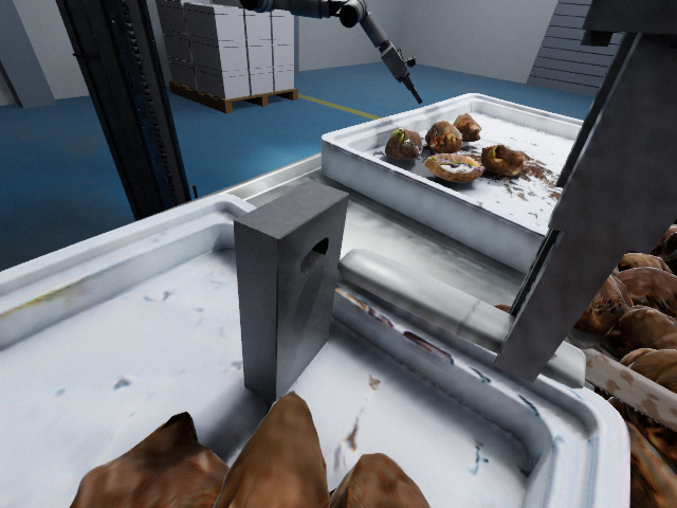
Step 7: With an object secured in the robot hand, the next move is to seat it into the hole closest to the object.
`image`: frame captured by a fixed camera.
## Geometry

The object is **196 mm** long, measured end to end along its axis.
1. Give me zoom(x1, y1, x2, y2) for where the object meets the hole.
zoom(220, 120, 490, 390)
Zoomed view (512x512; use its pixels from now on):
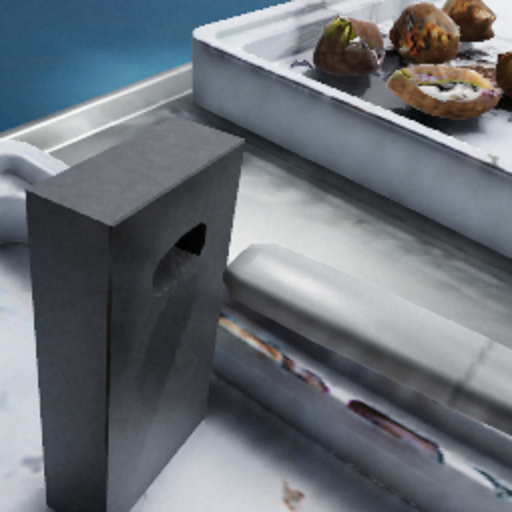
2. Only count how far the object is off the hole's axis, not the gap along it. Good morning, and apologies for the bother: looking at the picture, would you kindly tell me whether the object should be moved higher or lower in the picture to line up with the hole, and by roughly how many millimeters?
Lower, by 4.6 mm
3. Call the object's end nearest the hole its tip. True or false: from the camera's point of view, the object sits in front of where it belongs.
False
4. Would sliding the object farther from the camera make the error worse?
Yes
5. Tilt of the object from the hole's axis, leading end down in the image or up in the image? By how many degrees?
up, 3°
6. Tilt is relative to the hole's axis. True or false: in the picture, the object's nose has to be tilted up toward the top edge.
False
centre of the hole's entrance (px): (180, 258)
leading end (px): (235, 260)
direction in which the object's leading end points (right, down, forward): [-0.83, -0.40, 0.39]
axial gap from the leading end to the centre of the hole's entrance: 10.6 mm
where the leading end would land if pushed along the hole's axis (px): (197, 245)
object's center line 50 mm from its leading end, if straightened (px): (441, 345)
